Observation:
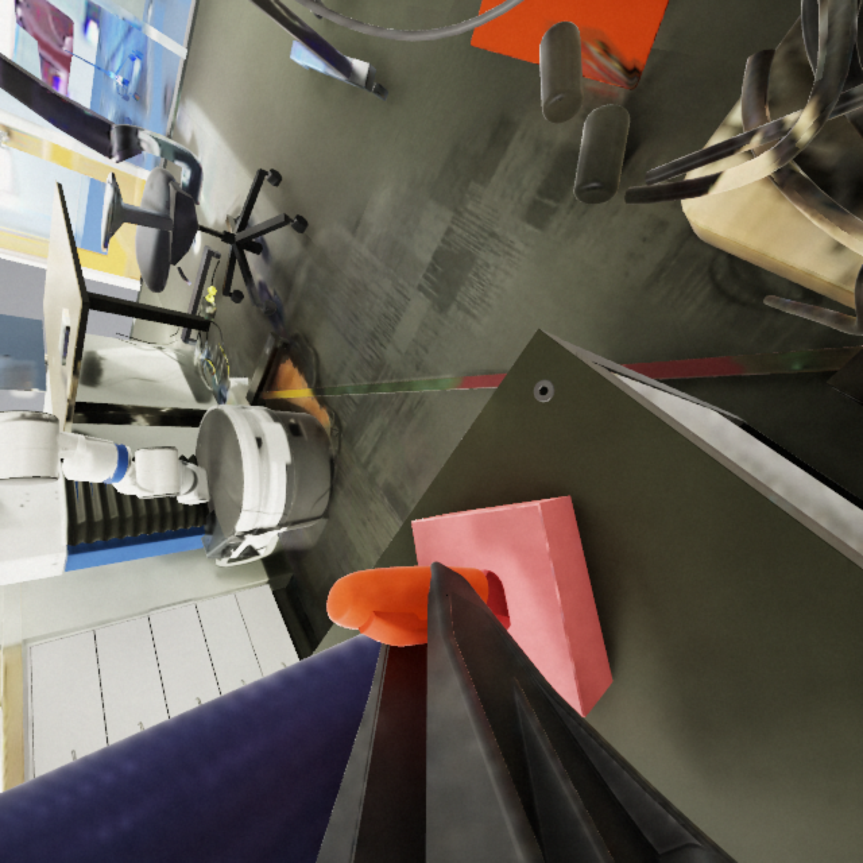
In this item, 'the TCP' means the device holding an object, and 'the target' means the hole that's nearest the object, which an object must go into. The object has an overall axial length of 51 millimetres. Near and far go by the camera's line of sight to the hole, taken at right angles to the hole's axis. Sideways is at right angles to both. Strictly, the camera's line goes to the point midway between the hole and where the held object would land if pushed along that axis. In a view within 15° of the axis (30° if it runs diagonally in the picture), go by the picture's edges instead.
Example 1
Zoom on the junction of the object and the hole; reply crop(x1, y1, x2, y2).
crop(290, 460, 560, 730)
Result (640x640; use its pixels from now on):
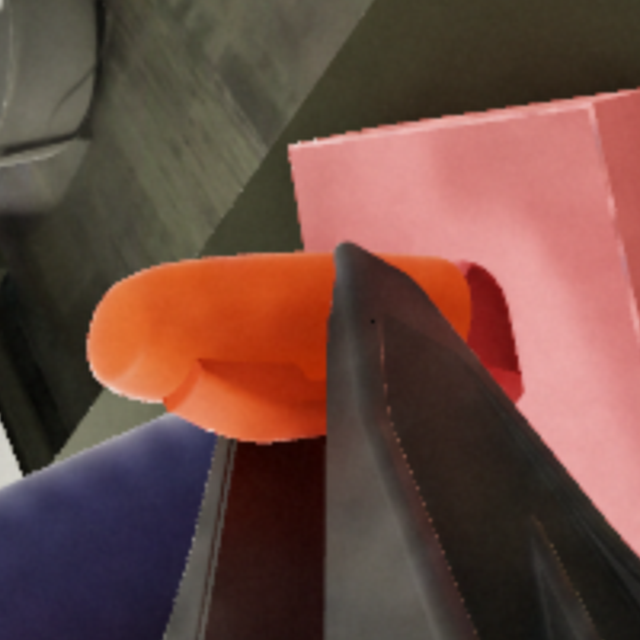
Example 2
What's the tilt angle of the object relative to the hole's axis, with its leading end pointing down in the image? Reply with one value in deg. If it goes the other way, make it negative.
15
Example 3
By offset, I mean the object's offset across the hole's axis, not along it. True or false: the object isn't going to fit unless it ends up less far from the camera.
False
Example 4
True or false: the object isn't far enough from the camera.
True
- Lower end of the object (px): (420, 334)
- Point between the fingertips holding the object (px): (332, 306)
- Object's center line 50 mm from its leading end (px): (120, 337)
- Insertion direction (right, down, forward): [0.67, 0.02, 0.74]
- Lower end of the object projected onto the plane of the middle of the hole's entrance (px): (481, 305)
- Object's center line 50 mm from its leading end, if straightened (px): (128, 475)
